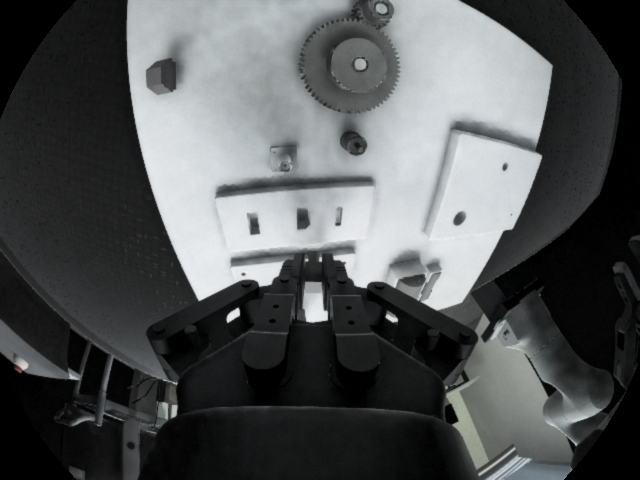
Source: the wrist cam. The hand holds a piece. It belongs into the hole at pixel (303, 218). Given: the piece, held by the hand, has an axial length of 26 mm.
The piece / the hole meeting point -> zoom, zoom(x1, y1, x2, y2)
zoom(260, 180, 390, 310)
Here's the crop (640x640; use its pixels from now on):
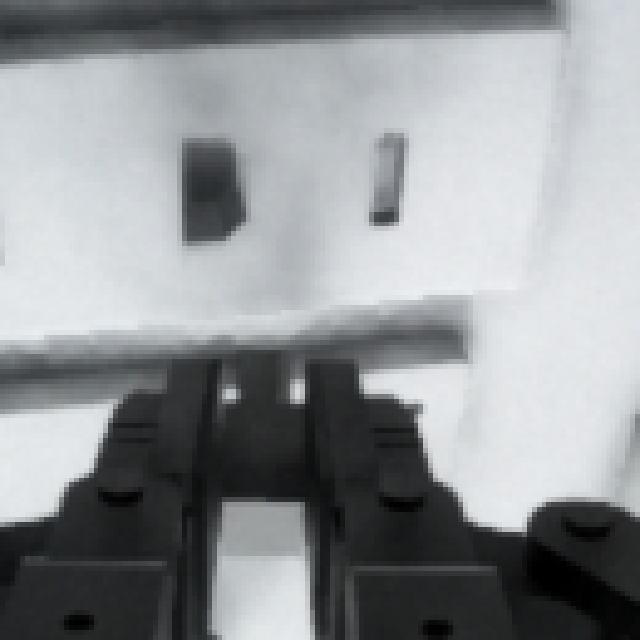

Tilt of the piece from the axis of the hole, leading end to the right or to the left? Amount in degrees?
14 degrees right

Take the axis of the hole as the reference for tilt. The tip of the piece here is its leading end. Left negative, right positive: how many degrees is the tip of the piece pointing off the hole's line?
14°

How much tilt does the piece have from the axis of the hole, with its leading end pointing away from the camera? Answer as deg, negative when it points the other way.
-15

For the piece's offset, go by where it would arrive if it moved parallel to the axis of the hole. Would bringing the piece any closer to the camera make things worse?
No

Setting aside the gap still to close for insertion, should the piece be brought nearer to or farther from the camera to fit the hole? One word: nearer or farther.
nearer

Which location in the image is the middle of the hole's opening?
[215, 191]

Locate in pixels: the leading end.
[265, 377]

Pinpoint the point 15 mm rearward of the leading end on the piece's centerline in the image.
[263, 464]

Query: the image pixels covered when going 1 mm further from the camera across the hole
5.5

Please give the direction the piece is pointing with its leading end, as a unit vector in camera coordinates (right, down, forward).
[0.01, -0.83, 0.57]

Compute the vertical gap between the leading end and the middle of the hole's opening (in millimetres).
15

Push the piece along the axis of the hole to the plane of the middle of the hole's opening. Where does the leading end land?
[250, 318]

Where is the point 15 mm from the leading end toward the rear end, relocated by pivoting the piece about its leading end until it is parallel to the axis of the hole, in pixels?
[283, 445]
